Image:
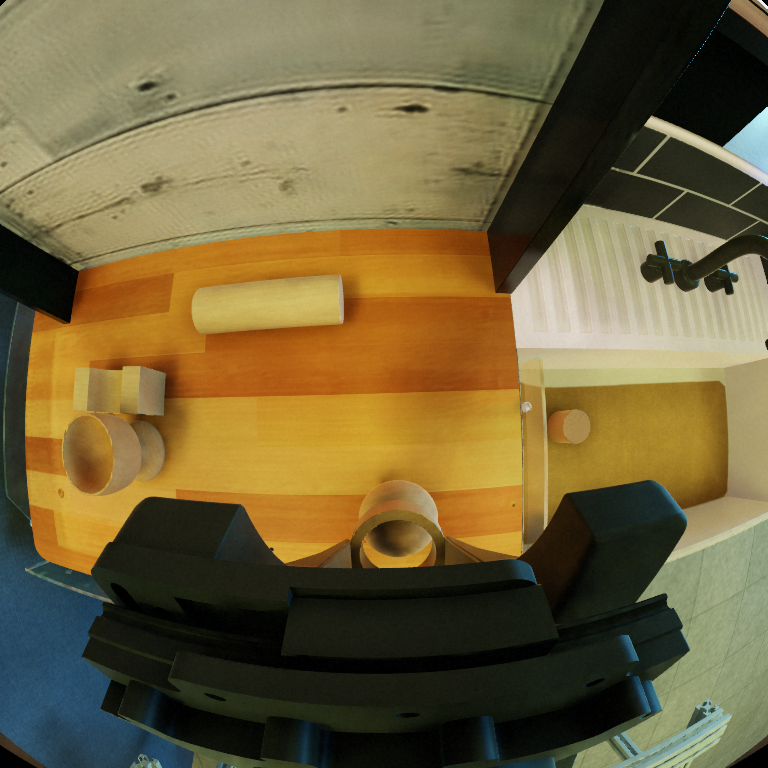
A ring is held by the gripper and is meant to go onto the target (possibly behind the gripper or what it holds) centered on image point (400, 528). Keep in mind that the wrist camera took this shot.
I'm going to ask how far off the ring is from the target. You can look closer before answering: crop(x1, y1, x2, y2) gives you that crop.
crop(340, 470, 470, 600)
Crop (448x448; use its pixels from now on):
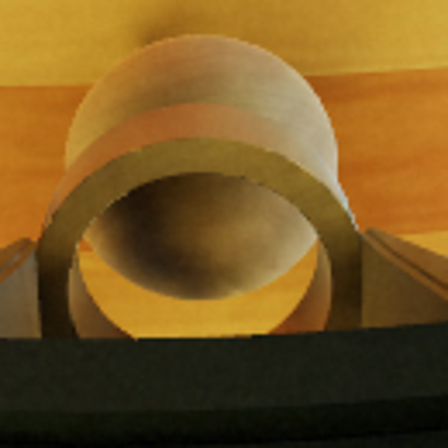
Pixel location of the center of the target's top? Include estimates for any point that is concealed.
(208, 203)
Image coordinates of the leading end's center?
(198, 248)
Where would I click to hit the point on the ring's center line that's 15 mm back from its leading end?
(200, 292)
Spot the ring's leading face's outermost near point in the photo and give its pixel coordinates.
(170, 105)
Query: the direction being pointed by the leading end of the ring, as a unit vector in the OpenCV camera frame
[0.02, 0.04, 1.00]
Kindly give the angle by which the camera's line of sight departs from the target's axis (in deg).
16°
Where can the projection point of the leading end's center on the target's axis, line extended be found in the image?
(210, 209)
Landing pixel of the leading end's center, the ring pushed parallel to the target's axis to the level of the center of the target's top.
(197, 241)
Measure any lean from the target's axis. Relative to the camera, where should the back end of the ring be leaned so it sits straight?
Toward the camera
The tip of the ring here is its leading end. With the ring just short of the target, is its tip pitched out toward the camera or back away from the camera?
Out toward the camera
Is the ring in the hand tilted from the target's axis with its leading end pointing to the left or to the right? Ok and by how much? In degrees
Right, 3°
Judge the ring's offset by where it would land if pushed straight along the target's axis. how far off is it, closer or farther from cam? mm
farther, 5 mm
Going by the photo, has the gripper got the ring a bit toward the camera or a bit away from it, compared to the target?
A bit away from the camera, 5 mm.
